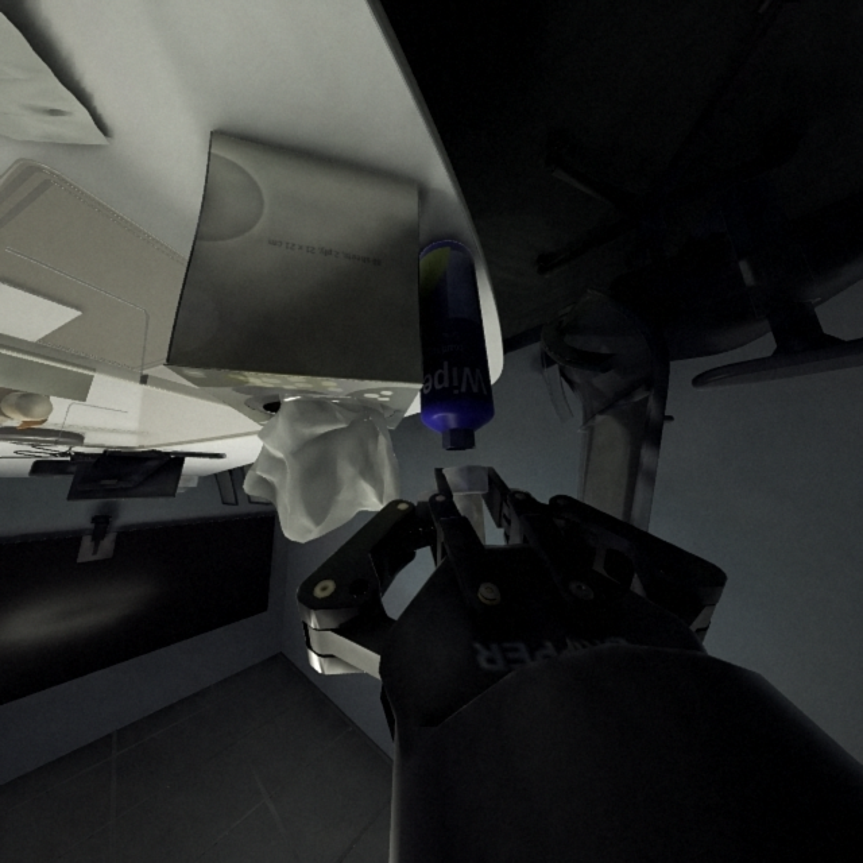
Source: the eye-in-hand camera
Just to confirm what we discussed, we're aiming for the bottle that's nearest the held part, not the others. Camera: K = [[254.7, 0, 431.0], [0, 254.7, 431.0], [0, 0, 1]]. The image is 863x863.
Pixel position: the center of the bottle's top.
[459, 448]
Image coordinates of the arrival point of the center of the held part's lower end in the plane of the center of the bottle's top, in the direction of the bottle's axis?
[463, 447]
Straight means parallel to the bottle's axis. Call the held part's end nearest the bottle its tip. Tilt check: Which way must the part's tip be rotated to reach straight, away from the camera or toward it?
The tip must be rotated 5° toward the camera.
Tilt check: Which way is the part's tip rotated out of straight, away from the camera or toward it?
The tip is rotated 5° away from the camera.
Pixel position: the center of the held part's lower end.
[464, 469]
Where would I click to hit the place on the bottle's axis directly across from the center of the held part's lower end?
[460, 469]
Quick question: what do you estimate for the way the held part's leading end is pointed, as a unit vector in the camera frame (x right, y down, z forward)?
[-0.04, -0.96, 0.29]
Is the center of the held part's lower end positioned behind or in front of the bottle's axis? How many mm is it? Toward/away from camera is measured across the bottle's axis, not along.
Unclear from this view: probably between 23.0 mm in front and 5.0 mm behind. A closer look or another angle would help.
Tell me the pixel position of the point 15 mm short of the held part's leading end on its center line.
[466, 492]
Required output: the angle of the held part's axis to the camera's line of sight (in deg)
82°
